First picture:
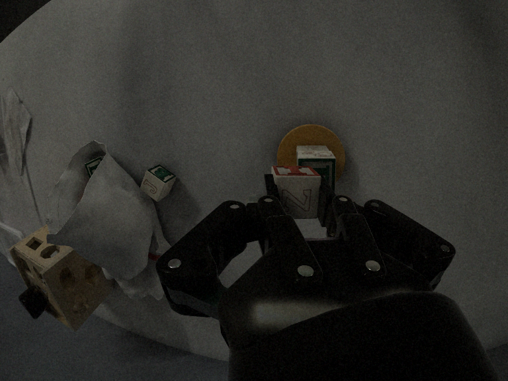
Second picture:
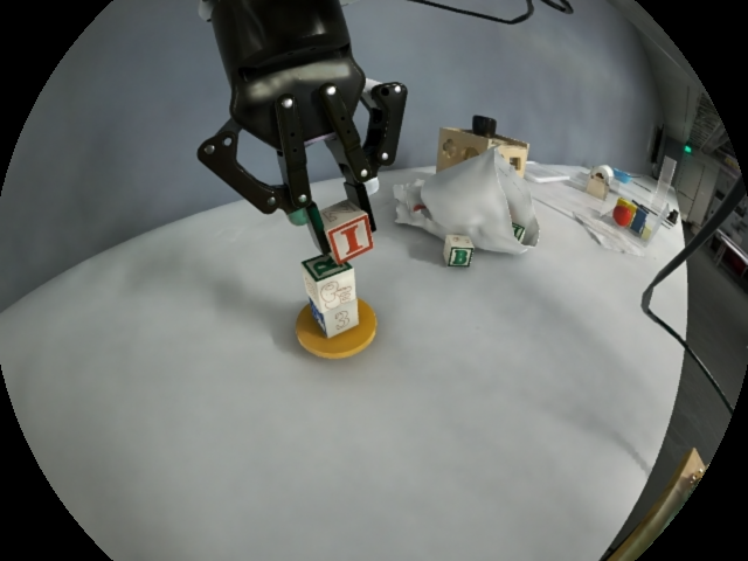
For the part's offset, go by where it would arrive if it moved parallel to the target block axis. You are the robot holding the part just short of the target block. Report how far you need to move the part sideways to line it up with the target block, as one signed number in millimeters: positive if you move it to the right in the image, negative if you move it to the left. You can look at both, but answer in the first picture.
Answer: +20.8 mm
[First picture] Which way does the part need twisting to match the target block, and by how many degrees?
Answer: Counterclockwise, 4°
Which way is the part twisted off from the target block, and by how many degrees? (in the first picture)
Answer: Clockwise, 4°
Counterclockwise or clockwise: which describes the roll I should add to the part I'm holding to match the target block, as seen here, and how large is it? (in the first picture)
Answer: Counterclockwise, 4°.
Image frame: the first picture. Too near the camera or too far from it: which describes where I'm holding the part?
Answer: Too far from it.
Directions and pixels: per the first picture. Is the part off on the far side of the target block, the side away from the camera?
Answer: Yes
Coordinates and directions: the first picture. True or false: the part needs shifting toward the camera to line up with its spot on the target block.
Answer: True
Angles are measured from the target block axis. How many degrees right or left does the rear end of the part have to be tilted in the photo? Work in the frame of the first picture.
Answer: 11° left.
